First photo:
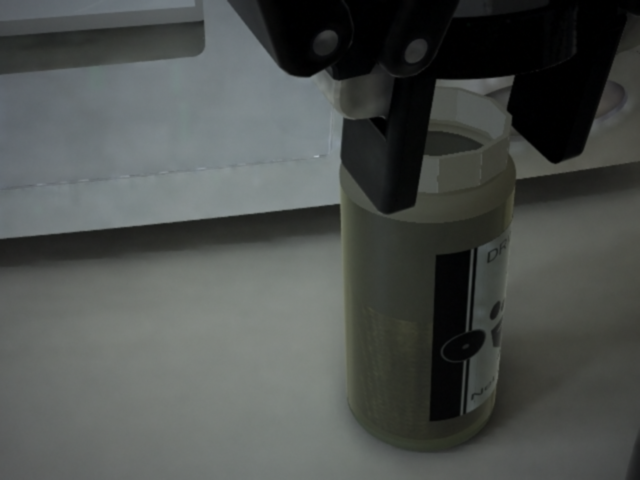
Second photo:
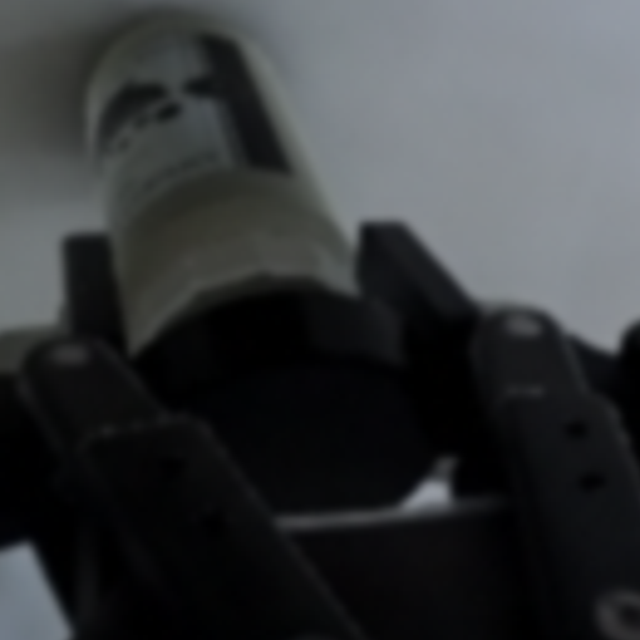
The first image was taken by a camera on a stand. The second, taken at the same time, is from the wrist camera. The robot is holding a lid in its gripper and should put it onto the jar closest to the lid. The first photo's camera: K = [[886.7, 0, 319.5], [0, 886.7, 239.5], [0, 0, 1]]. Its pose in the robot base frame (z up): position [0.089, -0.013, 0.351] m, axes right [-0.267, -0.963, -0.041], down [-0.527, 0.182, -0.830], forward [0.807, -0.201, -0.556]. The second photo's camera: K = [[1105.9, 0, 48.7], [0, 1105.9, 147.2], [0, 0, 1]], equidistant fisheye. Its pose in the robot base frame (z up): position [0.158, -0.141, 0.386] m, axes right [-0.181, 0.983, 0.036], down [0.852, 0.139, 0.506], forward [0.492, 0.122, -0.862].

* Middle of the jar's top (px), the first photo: x=428, y=119
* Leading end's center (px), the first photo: x=471, y=47
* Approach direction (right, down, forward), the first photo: [0.04, 0.83, 0.56]
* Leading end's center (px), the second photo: x=268, y=403
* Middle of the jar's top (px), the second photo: x=255, y=362
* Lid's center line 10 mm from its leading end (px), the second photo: x=280, y=461
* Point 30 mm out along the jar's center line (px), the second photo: x=293, y=505
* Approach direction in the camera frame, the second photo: [-0.04, -0.51, 0.86]
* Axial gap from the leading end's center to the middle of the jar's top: 20.6 mm
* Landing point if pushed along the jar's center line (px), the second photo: x=242, y=309
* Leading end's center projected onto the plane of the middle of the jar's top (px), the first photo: x=466, y=134

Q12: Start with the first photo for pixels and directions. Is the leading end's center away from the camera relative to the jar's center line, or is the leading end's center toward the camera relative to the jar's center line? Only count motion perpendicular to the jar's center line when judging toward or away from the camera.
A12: Toward

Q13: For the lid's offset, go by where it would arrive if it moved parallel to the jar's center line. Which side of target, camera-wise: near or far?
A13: Near.

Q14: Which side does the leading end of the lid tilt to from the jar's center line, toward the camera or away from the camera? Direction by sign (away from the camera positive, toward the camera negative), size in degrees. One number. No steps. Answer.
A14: -6.0

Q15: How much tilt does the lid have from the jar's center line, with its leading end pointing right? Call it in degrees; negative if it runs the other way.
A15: 3.7

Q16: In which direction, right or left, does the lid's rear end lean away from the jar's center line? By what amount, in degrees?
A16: Left, 3.7°

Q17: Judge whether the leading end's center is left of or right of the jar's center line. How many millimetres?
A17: Right, 8.8 mm

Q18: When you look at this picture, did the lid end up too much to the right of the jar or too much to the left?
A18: right
